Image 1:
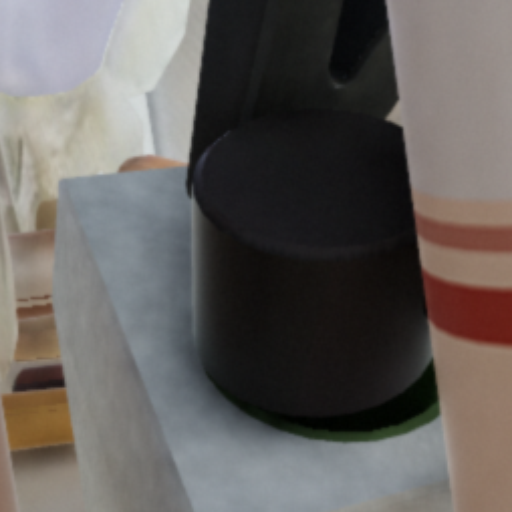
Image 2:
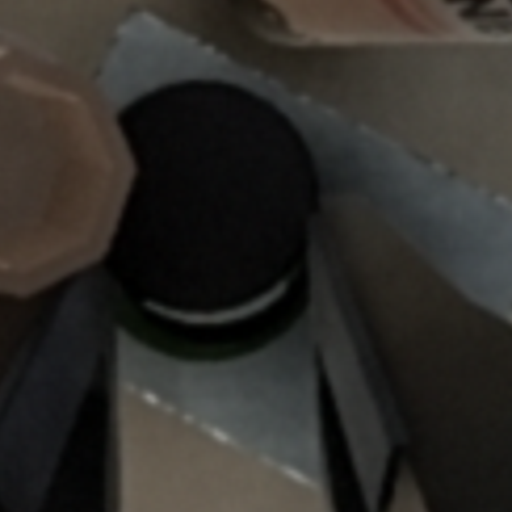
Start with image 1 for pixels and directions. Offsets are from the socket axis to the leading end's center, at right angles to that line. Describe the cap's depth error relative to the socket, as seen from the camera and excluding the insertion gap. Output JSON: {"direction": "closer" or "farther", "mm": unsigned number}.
{"direction": "closer", "mm": 1.6}
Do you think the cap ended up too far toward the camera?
Yes
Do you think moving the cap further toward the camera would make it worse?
Yes
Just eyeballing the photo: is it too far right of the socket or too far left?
It's too far left.
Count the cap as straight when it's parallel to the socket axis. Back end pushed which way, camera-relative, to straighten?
Away from the camera.
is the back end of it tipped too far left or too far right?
left
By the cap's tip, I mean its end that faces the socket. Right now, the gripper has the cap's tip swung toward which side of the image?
Right
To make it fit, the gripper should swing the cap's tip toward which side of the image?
Left
